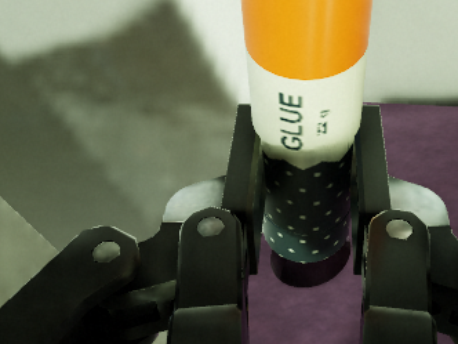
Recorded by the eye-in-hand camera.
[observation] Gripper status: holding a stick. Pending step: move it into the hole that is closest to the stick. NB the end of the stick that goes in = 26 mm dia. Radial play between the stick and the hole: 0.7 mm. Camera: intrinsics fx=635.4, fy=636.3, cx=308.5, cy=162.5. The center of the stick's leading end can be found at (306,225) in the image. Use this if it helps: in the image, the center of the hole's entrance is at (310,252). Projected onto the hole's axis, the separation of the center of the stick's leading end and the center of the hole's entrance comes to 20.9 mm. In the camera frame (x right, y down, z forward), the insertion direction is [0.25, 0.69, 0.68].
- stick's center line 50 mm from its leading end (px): (303,110)
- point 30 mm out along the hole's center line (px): (285,192)
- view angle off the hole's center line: 40 deg
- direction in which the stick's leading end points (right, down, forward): [0.01, 0.62, 0.78]
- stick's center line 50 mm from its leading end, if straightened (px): (254,98)
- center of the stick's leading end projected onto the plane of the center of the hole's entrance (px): (322,266)

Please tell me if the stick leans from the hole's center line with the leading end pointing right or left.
left

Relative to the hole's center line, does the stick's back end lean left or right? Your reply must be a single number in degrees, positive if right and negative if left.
+11

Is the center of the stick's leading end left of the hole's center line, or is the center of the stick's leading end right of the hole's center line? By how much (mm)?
right, 2.1 mm

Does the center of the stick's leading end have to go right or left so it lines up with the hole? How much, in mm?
left, 2.1 mm

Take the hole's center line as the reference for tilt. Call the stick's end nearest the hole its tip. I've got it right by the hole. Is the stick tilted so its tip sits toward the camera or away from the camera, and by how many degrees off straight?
Tip away from the camera, 11°

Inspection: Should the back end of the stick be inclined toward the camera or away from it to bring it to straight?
The back end should be inclined 11° away from the camera.

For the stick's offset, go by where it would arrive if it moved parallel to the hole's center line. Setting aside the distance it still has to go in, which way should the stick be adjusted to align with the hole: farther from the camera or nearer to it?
Farther
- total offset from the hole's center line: 7.5 mm
